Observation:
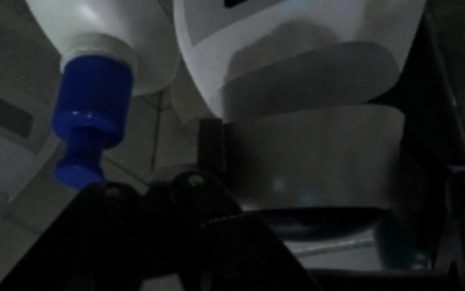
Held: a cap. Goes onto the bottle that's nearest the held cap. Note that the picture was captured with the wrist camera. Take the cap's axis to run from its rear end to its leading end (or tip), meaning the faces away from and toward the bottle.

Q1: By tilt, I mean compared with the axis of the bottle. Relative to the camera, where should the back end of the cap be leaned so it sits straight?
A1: Toward the camera

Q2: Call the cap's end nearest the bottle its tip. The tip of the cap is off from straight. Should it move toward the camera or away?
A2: away

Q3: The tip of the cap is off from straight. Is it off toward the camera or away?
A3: toward

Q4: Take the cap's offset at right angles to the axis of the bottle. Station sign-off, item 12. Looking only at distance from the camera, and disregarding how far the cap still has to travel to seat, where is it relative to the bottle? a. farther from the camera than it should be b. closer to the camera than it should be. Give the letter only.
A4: a
